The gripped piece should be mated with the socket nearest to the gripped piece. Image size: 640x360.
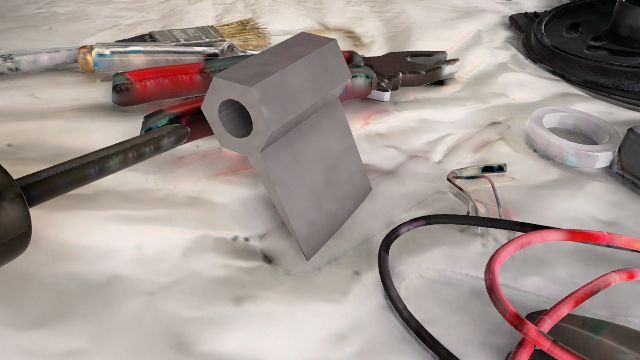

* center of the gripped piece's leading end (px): x=188, y=130
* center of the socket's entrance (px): x=235, y=119
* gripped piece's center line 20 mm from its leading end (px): x=128, y=153
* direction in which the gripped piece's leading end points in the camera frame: [0.47, -0.34, 0.82]
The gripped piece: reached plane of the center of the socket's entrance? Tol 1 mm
no
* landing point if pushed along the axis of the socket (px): x=228, y=106
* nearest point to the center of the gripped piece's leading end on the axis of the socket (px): x=195, y=143
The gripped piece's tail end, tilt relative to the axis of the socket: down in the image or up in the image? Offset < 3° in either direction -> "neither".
up
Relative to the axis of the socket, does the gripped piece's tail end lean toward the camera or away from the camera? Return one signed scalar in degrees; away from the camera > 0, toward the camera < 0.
-9
